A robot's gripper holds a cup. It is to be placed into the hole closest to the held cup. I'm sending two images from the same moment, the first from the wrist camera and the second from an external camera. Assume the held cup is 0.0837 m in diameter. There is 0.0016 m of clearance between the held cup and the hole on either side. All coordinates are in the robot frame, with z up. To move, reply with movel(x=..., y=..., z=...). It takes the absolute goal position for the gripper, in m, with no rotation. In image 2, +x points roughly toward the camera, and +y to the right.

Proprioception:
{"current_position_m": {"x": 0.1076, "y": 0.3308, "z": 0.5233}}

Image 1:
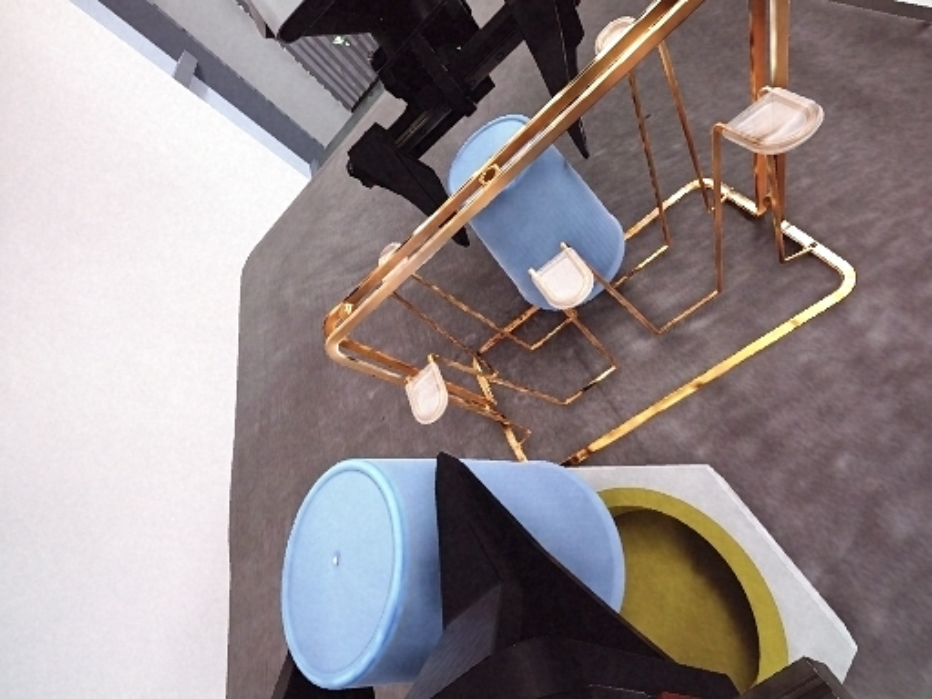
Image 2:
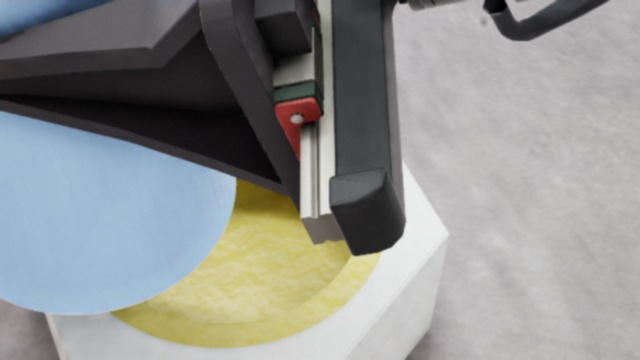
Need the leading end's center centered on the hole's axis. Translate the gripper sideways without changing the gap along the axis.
movel(x=0.0963, y=0.3706, z=0.5233)
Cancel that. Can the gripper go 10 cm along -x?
movel(x=0.0076, y=0.3308, z=0.5233)
